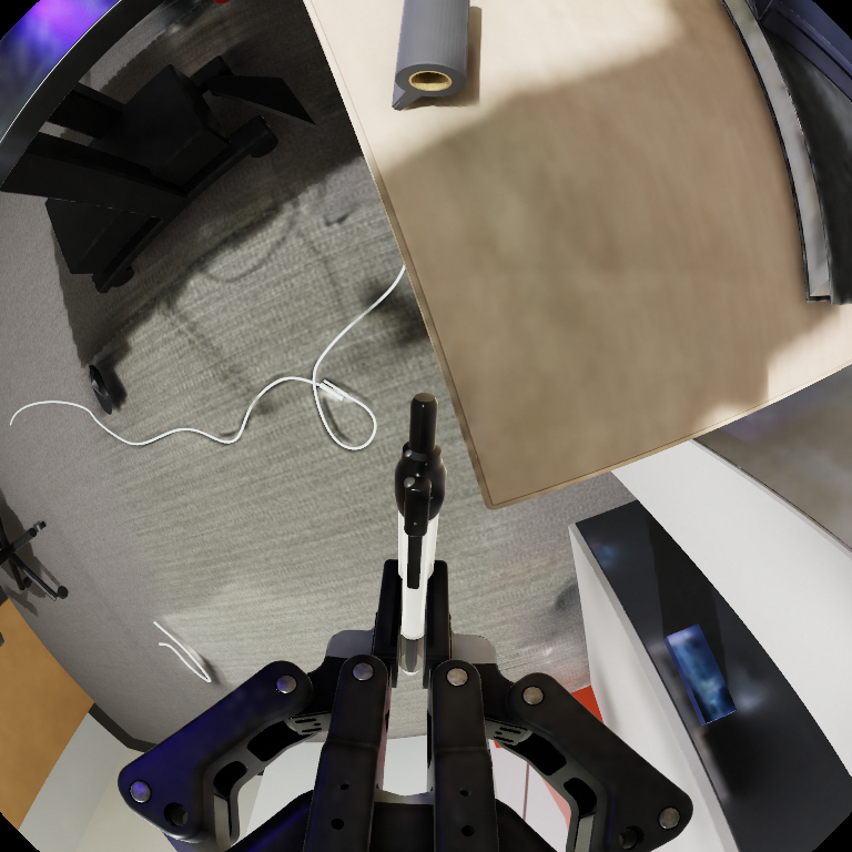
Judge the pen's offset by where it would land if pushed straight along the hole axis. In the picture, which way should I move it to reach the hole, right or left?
left
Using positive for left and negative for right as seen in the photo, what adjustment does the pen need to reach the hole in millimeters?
+3.2 mm
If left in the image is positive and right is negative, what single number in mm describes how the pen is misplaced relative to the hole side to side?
-3.2 mm
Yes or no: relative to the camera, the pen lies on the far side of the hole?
Yes
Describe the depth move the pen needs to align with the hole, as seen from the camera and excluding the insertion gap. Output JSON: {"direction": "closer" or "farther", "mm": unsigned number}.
{"direction": "closer", "mm": 1.0}
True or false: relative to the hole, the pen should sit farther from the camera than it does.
False
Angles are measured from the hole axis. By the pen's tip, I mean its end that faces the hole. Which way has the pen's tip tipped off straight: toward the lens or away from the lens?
Toward the lens, by 14°.
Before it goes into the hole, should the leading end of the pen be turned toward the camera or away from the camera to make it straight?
away
